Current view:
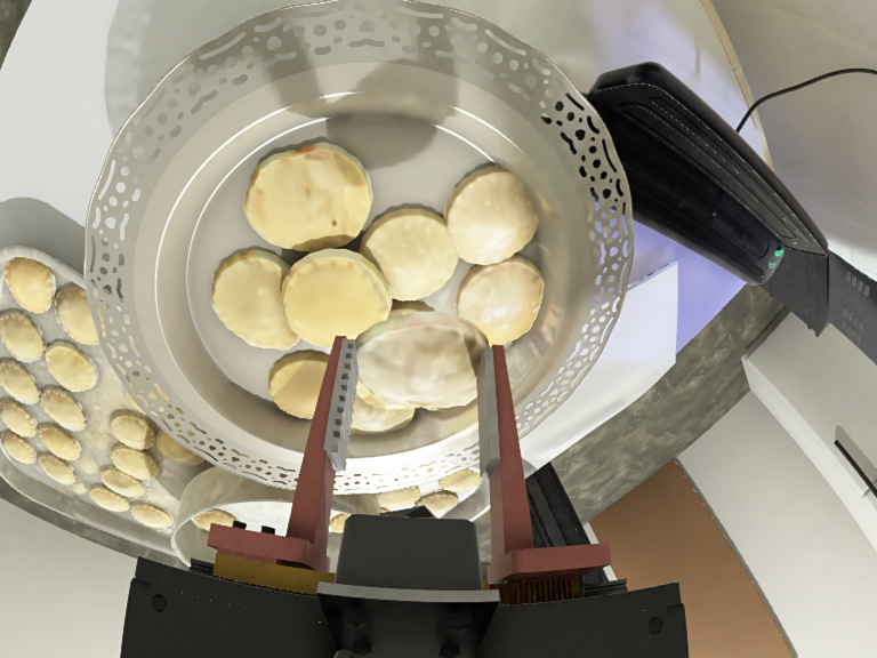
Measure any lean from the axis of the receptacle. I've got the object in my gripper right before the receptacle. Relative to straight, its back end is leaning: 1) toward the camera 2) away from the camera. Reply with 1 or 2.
2
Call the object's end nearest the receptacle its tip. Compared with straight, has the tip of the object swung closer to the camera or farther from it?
closer
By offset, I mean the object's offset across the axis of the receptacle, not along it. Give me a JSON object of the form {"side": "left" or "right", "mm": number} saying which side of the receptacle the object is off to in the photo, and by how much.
{"side": "right", "mm": 19.0}
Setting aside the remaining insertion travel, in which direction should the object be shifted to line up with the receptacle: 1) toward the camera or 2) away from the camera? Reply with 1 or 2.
2
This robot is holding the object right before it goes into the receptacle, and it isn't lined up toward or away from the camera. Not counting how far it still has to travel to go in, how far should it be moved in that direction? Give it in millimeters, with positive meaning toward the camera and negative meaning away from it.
-11.6 mm
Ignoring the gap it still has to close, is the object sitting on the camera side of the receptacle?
Yes
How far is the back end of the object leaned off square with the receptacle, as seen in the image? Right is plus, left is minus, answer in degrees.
-14.6°
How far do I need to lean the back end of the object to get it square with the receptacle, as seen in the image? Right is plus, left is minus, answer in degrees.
14.6°
